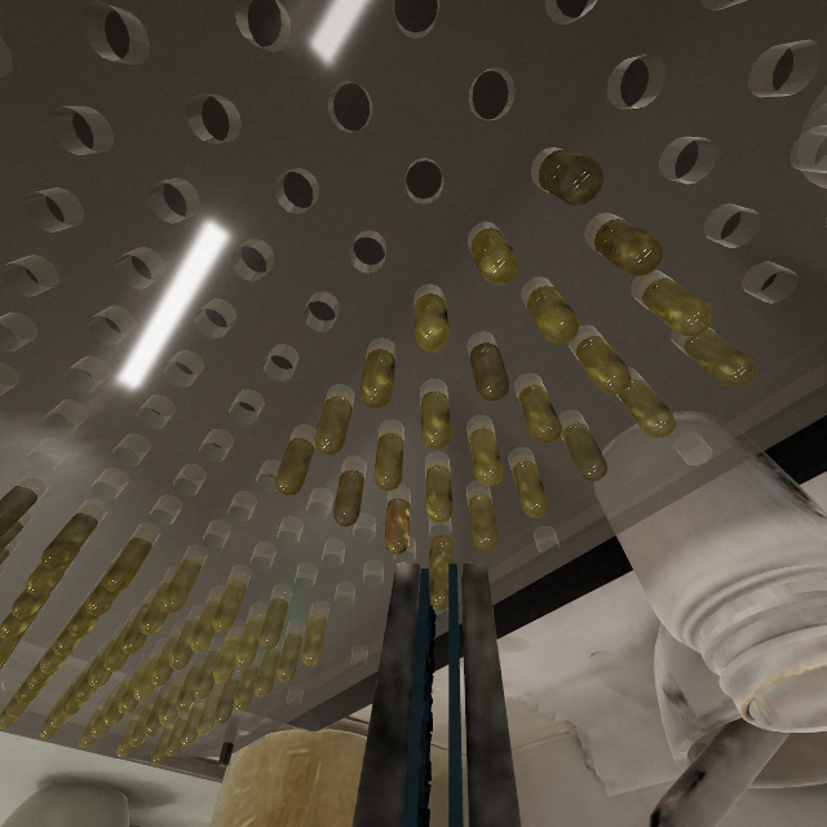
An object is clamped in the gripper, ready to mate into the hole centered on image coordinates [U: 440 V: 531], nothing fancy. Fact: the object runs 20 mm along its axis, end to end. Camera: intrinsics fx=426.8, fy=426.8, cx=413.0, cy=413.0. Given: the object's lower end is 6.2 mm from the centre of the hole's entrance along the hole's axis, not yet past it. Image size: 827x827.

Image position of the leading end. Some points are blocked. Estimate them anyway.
(441, 537)

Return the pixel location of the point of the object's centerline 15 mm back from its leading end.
(441, 589)

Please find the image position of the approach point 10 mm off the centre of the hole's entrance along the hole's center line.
(442, 562)

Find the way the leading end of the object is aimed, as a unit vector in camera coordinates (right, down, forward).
[0.06, -0.59, 0.80]

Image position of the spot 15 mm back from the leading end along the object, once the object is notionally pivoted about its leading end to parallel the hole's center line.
(444, 589)

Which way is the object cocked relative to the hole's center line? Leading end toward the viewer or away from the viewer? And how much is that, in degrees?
toward, 1°

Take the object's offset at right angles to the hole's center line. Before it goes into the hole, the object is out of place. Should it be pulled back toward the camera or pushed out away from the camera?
Pushed out

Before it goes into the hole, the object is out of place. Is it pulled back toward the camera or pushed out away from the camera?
Pulled back
